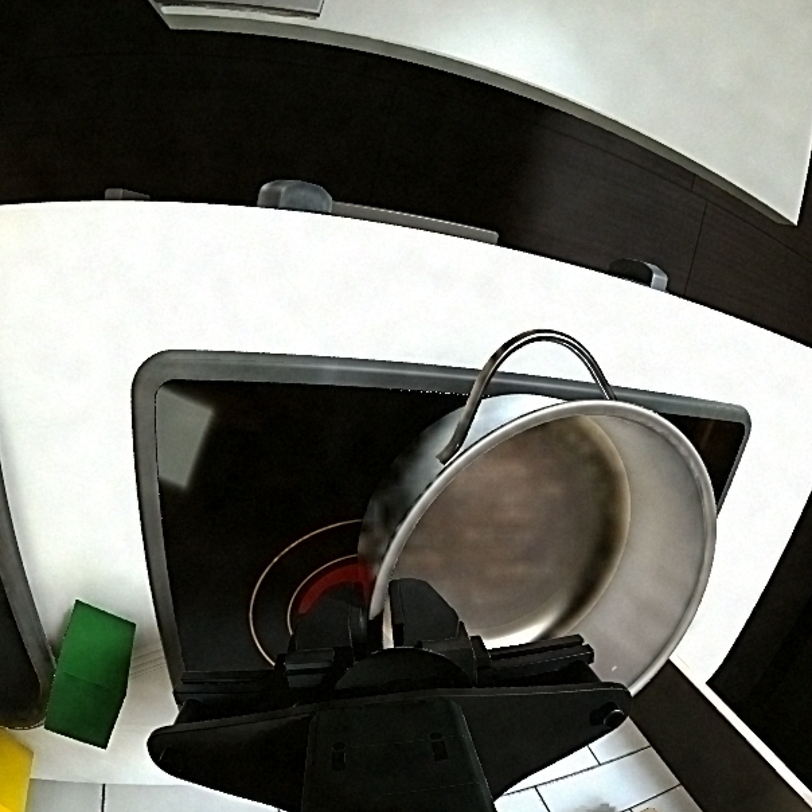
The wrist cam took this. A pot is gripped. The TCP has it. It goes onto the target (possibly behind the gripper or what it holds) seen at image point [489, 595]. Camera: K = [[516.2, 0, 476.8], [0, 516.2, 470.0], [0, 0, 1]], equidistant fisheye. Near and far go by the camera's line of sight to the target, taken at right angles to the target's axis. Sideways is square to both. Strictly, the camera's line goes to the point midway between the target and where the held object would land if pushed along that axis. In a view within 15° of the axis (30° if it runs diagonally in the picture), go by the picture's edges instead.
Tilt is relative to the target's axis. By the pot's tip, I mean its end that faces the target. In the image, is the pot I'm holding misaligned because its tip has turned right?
No
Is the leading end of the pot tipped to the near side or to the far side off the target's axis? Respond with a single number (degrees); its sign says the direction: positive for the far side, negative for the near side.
+9
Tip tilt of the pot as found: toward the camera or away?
As found, the tip is tilted 9° away from the camera.
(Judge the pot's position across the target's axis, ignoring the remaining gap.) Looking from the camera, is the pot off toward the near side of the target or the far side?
Near side
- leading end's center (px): (499, 536)
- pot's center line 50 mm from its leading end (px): (568, 600)
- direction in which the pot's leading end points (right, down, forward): [-0.38, -0.28, 0.88]
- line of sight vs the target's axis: 48°
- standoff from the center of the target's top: 11 mm
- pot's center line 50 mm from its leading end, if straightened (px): (566, 622)
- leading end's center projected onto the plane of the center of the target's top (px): (487, 521)
